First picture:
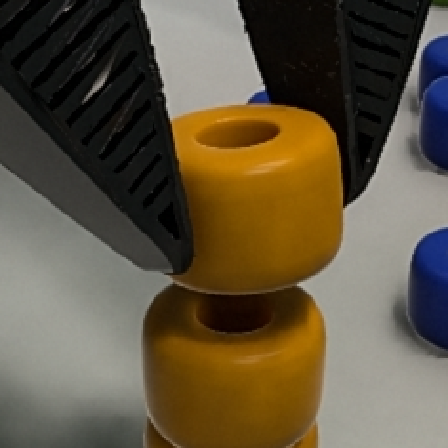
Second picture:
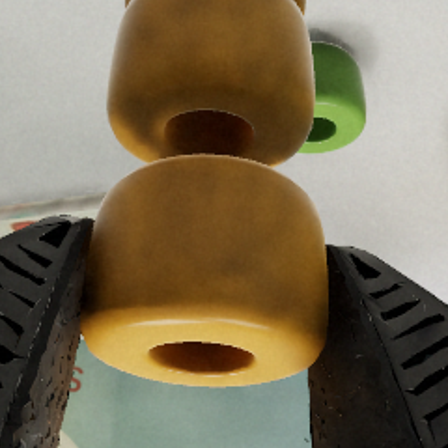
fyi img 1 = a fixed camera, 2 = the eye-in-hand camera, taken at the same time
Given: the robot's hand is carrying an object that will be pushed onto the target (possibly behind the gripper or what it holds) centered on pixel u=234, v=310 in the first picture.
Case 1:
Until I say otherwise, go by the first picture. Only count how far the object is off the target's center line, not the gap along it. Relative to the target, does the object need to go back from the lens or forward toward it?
Back from the lens, 1.1 mm.

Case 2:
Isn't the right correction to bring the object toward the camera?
No

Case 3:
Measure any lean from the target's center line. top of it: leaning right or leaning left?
left

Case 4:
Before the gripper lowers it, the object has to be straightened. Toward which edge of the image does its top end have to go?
Right

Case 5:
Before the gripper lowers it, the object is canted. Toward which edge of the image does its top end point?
Left

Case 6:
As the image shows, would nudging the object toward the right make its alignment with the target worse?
Yes

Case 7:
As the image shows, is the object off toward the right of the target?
Yes

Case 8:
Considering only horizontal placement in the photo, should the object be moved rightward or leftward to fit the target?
It should be moved leftward.

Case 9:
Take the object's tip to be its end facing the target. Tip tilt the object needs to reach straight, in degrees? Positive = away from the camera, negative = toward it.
+5.6°

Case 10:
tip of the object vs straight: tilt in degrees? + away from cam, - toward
-5.6°

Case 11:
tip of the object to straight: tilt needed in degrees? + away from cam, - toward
+5.6°
